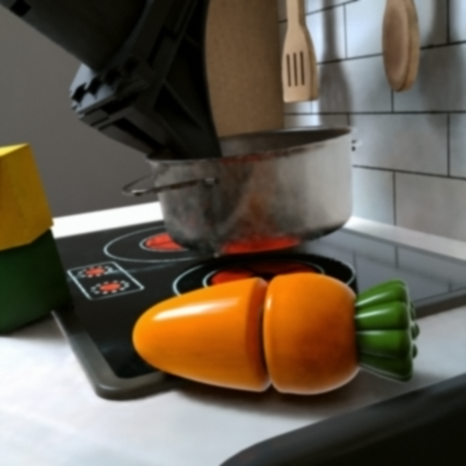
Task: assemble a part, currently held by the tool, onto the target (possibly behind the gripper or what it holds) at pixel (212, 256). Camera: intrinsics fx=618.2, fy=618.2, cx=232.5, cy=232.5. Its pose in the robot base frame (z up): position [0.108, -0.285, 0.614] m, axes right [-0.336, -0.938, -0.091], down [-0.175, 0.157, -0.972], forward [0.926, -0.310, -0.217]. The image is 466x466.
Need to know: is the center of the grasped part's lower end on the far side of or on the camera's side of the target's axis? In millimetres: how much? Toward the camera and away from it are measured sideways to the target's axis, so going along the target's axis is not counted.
Unclear from this view: probably between 3.0 mm to the far side and 13.0 mm to the far side. A closer look or another angle would help.
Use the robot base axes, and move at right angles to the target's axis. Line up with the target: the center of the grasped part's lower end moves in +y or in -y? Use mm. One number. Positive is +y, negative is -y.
30.2
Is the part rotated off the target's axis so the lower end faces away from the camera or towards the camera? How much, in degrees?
away, 1 degree
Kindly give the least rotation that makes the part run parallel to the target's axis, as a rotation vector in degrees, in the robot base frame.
[3, 0, 0]
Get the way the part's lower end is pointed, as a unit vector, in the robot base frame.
[0.01, -0.05, -1.00]
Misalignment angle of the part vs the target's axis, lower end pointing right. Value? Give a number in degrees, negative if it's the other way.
2
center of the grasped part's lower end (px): [260, 229]
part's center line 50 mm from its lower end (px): [249, 145]
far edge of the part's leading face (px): [255, 212]
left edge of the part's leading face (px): [175, 240]
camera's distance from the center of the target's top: 36.4 cm
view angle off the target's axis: 75 degrees
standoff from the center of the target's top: 12.2 mm
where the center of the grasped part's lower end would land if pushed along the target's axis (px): [262, 249]
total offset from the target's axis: 30.4 mm
